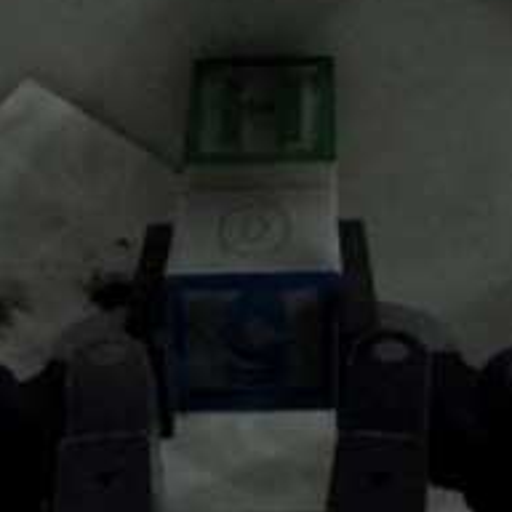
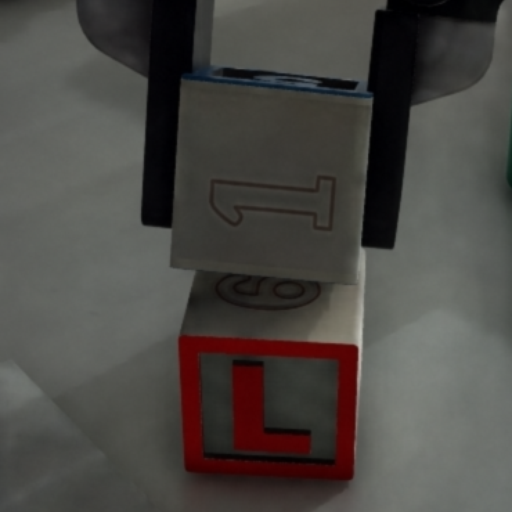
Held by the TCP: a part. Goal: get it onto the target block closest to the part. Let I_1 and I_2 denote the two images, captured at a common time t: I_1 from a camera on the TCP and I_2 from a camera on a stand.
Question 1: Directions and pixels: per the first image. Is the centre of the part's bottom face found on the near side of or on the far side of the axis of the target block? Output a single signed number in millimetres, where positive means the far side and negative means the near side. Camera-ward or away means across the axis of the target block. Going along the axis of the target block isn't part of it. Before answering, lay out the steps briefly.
The first image: leading end at (259, 257), target block at (263, 215)
The second image: leading end at (271, 259), target block at (276, 288)
Let g be the gap along the axis, d the offset away from the first image's camera, and s the offset to the right in the first image
s ≈ -0.3 mm
In the first image it looks 8.4 mm out along the axis: 0.78 g + 0.63 d = 8.4
In the second image it looks 4.9 mm out along the axis: 0.83 g - 0.55 d - 0.1 s = 4.9
Solving: g = 8.1 mm, d = 3.3 mm
Answer: 3.3
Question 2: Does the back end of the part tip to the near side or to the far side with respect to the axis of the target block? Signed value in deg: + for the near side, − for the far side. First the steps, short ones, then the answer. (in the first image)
If it were straight, the part would be seen about 54° from end-on
It's seen about 32° from end-on
Its back end leans 54 - 32 = 22° to the near side, so its leading end points to the far side
Answer: 22
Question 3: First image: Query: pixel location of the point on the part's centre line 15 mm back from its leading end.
(257, 301)
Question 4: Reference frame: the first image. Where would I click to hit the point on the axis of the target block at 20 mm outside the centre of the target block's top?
(258, 299)
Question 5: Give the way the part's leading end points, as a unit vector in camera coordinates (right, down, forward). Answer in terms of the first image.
[0.08, -0.53, 0.85]
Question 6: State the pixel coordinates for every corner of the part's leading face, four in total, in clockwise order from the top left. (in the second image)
(195, 235), (362, 251), (356, 285), (167, 267)
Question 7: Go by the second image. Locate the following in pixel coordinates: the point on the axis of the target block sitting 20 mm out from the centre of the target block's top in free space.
(277, 186)
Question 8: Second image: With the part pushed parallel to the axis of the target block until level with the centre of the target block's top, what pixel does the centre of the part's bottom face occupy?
(271, 299)
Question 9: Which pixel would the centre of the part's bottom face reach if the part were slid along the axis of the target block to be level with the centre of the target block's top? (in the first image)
(260, 225)
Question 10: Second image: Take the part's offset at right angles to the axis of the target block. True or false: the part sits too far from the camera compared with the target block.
False
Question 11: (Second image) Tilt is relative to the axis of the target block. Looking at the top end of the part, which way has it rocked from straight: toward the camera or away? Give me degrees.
Away from the camera, 22°
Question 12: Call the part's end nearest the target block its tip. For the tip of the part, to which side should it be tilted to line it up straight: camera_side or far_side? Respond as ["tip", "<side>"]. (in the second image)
["tip", "far_side"]
